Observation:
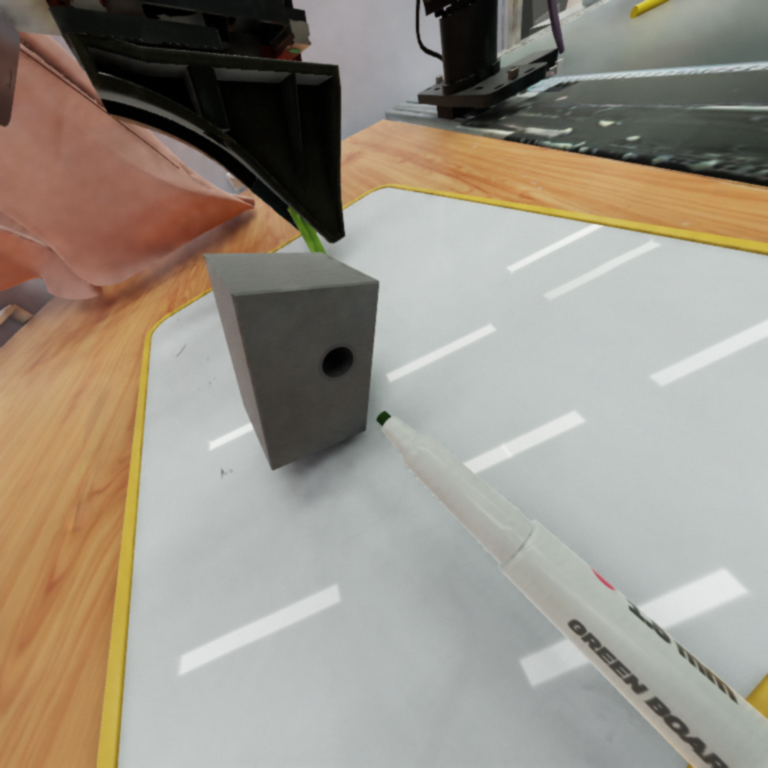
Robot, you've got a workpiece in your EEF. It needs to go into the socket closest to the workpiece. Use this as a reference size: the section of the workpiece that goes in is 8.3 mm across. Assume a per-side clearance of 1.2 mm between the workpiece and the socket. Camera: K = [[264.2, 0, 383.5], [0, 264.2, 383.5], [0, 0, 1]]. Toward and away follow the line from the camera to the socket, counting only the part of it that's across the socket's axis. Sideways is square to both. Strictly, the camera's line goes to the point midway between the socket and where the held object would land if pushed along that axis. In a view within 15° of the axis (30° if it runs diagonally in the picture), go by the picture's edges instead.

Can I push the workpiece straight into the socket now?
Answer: Not yet. Swing the workpiece's tail end 3 degrees left and 11 degrees to the near side, pivoting on its leading end. Shift the workpiece 2 mm right and 7 mm to the far side. Then push it straight in.

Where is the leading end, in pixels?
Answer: [381, 416]

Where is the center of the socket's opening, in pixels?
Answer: [338, 362]

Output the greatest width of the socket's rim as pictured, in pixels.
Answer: 35

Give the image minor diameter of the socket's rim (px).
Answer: 26

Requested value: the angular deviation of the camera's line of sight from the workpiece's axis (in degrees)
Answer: 67

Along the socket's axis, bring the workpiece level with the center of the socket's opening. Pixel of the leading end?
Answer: [321, 353]
